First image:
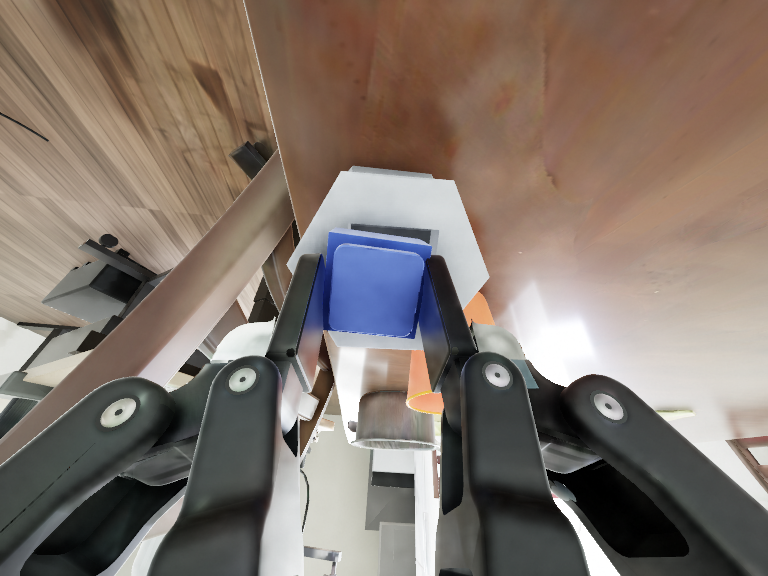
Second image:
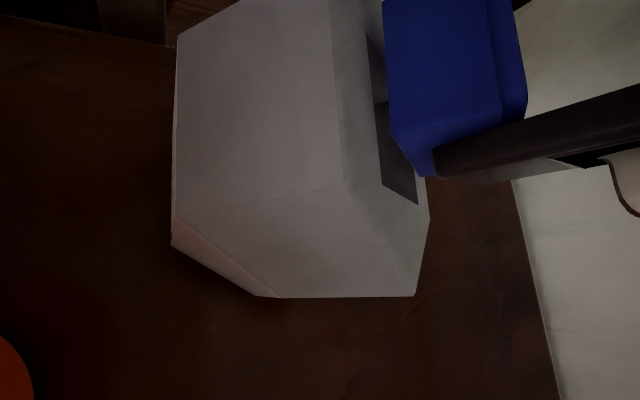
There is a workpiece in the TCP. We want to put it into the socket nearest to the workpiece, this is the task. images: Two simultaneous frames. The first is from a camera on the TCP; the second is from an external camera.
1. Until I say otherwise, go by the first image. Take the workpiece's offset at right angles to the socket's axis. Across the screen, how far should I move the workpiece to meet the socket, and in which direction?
6.8 mm to the right

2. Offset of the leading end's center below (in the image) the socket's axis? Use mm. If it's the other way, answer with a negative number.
0.6

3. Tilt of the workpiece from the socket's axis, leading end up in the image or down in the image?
down

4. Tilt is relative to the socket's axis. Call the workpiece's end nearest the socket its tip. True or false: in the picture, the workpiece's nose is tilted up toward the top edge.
False

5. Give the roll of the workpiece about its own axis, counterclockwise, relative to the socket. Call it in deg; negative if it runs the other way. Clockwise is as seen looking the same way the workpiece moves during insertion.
-4

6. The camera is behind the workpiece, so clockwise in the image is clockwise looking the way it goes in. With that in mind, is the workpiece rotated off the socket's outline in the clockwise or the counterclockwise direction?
It's rotated off in the clockwise direction.

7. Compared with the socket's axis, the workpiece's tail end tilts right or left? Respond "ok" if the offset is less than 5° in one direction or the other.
ok

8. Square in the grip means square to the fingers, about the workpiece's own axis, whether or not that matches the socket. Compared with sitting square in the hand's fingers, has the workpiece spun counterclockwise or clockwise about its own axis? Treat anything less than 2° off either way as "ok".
clockwise
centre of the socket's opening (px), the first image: [390, 271]
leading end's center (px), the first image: [373, 274]
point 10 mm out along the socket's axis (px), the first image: [392, 278]
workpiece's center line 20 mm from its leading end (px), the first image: [374, 290]
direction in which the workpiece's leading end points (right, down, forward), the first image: [-0.07, -0.28, 0.96]
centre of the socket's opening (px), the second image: [395, 130]
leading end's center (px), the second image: [402, 100]
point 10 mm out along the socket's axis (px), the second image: [437, 119]
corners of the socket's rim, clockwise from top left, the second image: [365, 29], [404, 95], [418, 205], [382, 184]
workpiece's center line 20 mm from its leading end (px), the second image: [493, 77]
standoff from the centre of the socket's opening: 2.8 mm
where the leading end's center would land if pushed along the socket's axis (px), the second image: [391, 103]
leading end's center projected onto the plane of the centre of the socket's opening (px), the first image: [373, 273]
